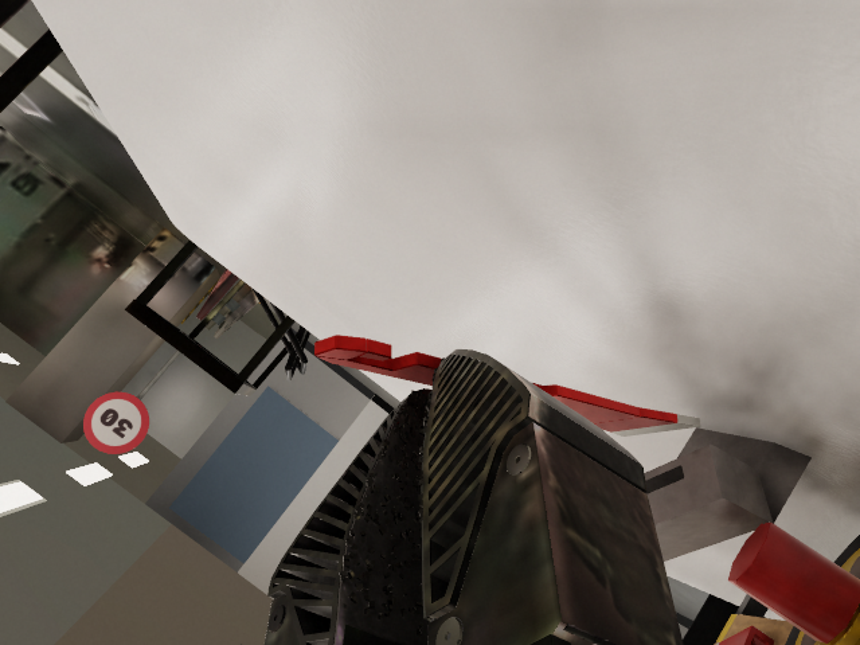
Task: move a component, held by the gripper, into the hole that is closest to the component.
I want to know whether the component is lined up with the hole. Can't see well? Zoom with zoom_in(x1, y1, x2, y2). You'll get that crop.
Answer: zoom_in(430, 250, 760, 580)
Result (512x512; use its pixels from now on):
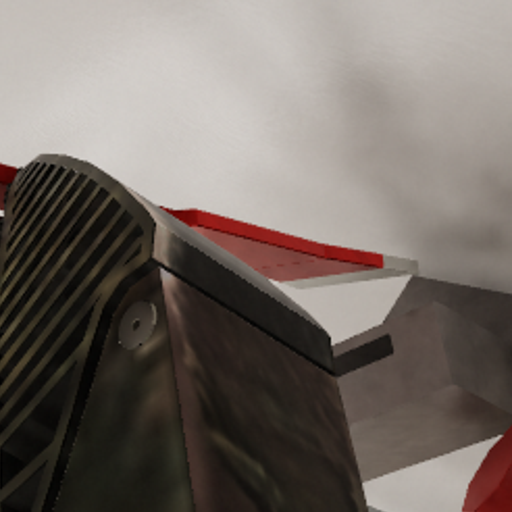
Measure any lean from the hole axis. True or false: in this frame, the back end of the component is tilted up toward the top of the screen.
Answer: False
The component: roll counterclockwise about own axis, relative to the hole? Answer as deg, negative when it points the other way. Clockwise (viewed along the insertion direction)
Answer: -15
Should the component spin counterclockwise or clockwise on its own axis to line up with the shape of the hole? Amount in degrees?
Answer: counterclockwise, 15°
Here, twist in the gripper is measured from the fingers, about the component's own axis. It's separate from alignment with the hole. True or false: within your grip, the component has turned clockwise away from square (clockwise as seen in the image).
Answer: True
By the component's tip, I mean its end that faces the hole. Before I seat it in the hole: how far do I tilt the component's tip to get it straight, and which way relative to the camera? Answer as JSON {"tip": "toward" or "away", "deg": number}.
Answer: {"tip": "toward", "deg": 16}
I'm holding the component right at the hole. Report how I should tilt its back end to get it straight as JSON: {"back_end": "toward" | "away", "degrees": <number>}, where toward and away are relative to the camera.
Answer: {"back_end": "away", "degrees": 16}
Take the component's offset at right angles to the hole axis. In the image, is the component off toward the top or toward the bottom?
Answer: Top
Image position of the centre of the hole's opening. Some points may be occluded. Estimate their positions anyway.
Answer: [333, 368]
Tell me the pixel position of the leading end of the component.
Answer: [356, 275]
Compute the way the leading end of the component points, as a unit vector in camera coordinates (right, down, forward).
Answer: [0.70, 0.22, 0.68]
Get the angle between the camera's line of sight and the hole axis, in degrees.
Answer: 42°
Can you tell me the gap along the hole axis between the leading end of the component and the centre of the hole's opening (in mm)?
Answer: 3 mm
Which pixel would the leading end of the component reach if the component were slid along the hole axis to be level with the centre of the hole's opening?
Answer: [364, 279]
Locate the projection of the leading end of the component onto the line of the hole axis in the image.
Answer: [325, 364]
